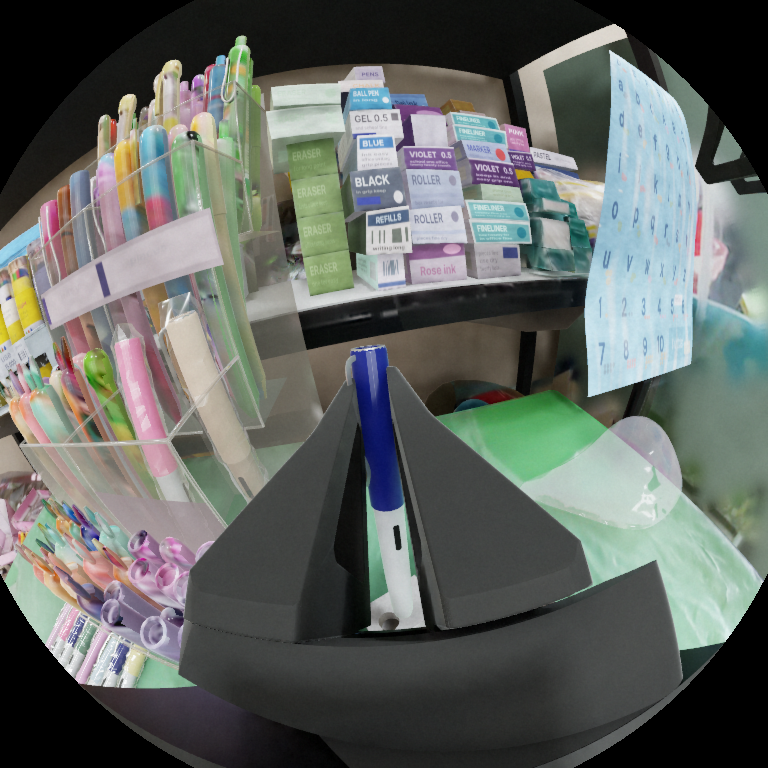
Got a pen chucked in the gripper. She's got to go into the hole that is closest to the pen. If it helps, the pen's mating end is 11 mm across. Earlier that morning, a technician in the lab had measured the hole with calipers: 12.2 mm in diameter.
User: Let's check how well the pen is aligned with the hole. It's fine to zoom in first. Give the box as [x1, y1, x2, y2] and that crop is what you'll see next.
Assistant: [330, 570, 430, 670]
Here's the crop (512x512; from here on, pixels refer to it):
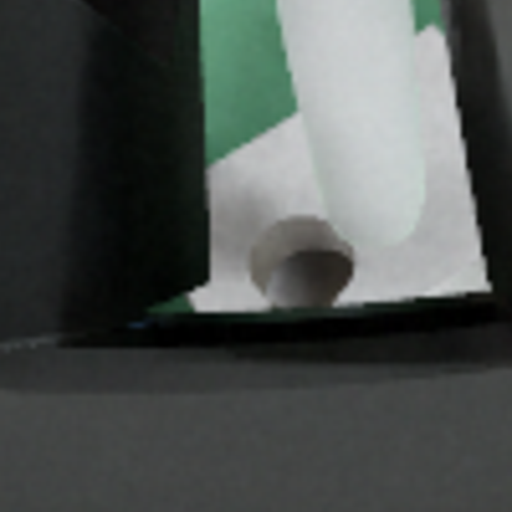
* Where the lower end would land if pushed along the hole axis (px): [386, 257]

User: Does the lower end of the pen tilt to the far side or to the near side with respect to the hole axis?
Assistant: Near side
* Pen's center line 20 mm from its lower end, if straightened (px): [361, 167]
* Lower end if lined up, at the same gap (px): [284, 225]
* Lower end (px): [376, 220]

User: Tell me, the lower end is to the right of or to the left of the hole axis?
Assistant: Right

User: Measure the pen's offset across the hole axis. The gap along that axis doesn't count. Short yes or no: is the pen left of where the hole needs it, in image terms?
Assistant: No
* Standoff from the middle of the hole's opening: 1.7 cm
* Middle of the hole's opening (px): [301, 262]
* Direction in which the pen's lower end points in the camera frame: [0.11, 0.97, 0.22]
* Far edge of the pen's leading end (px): [362, 189]
